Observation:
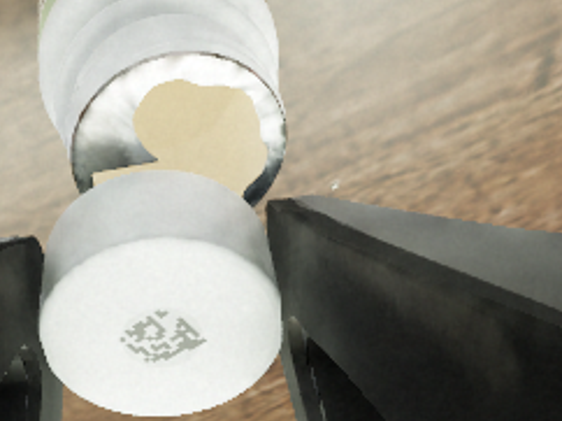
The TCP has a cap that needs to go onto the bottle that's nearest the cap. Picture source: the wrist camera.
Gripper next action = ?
Swing the cap's tail end 3° to the right and 5° away from the viewer, pivoting on its leading end. Shift the cap 4.7 mm to the right and 12.2 mm toward the viewer. Then guide it straight on.
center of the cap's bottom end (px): (157, 267)
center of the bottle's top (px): (179, 159)
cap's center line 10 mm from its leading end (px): (161, 327)
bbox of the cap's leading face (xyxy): [44, 168, 269, 347]
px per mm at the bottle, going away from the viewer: 8.1
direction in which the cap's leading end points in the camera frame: [-0.02, -0.66, 0.75]
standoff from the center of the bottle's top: 2.3 mm
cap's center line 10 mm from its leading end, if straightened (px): (168, 332)
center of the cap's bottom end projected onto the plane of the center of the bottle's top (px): (154, 254)
